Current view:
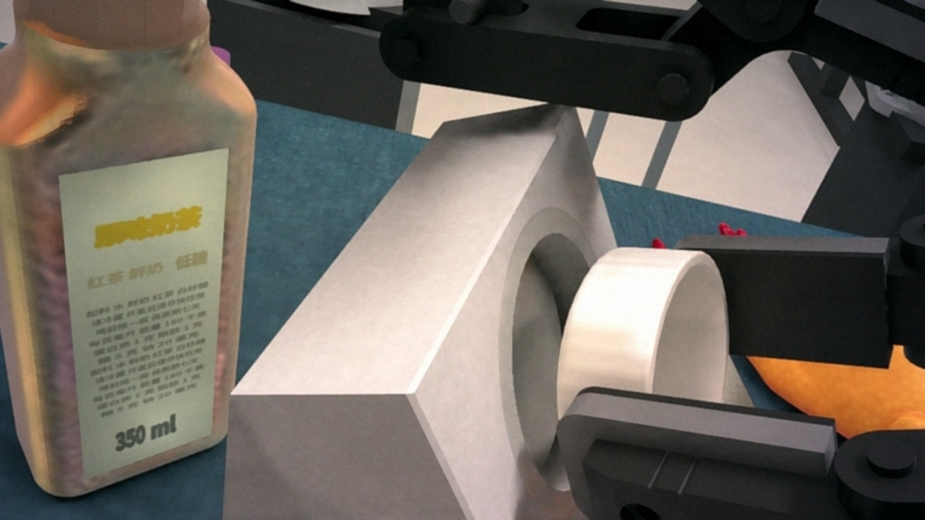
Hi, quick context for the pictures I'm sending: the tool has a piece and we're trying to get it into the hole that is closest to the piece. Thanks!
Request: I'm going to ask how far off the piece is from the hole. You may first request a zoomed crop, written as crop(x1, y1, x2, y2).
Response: crop(370, 70, 820, 520)
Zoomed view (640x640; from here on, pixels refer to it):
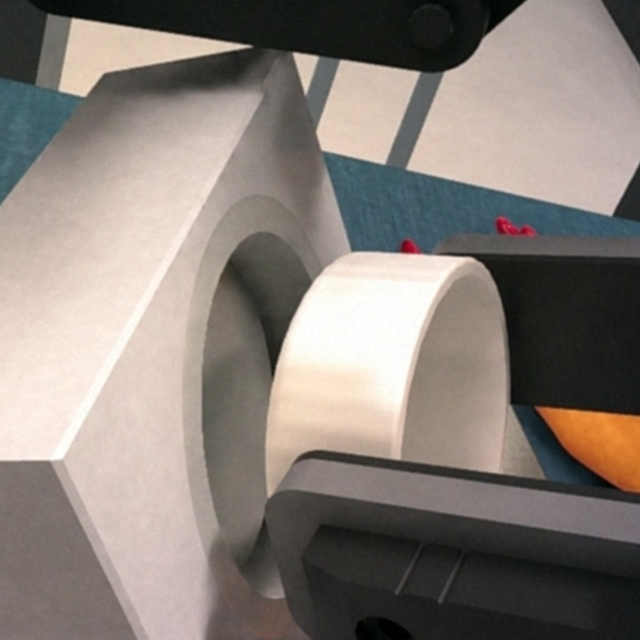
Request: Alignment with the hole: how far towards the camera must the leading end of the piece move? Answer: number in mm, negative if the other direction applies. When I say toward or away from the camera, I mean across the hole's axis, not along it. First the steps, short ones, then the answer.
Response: Leading end at (335, 413), hole at (278, 411)
Gap along the axis ≈ 5.9 mm
Pushed straight in, it lands at (290, 414)
Its miss has a component of 12.1 px farther from the camera
Scale that way ≈ 2.93 px/mm
Offset = 12.1 / 2.93 = 4.1 mm
So: 4.1
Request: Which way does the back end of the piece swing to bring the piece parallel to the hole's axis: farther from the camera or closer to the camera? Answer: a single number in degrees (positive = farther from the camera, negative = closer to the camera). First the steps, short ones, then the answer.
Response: If it were straight, the piece would be seen about 71° from end-on
It's seen about 67° from end-on
Its back end leans 71 - 67 = 4° closer to the camera, so its leading end points farther from the camera
So: 4
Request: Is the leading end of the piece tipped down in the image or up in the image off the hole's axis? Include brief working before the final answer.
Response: Leading end at (335, 413)
10 mm back along its center line: (413, 425)
If it were straight, that would be at (415, 411)
The difference has a component of 13.7 px down in the image
At about 8.45 px/mm, that's 13.7 / 8.45 = 1.6 mm
Its back end leans asin(1.6 / 10) = 9° that way, so its leading end points up in the image
So: Up
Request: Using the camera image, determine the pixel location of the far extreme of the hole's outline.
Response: (337, 410)
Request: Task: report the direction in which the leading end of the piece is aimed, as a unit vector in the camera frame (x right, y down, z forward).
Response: [-0.83, -0.08, 0.55]
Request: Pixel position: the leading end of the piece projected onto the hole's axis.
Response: (324, 410)
